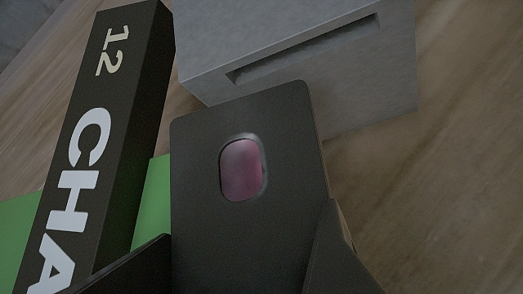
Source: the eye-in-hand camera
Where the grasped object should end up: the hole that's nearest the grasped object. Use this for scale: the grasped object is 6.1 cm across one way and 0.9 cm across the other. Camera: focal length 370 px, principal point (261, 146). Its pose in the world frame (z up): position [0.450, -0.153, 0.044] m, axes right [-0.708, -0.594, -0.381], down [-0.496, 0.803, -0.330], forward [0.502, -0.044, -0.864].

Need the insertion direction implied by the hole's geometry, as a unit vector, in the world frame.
[0.77, -0.64, 0.00]
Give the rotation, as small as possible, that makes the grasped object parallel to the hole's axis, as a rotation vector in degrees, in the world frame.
[0, 0, 3]
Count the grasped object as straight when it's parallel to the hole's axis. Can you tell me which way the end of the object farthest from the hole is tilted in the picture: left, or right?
Left
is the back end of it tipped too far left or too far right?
left
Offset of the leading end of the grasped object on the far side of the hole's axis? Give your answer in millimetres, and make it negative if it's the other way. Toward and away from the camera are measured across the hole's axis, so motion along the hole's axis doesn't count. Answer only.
9.2
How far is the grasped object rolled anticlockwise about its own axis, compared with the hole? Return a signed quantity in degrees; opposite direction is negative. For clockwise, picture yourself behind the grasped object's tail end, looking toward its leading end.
-1
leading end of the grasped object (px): (237, 103)
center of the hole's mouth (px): (300, 52)
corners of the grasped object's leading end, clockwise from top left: (170, 118), (303, 76), (309, 88), (182, 126)
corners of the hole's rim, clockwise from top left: (224, 73), (377, 11), (380, 29), (236, 86)
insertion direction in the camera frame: [-0.16, -0.90, 0.41]
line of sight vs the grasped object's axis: 59 deg
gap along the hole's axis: 11.6 mm
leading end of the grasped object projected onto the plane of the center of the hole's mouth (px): (233, 81)
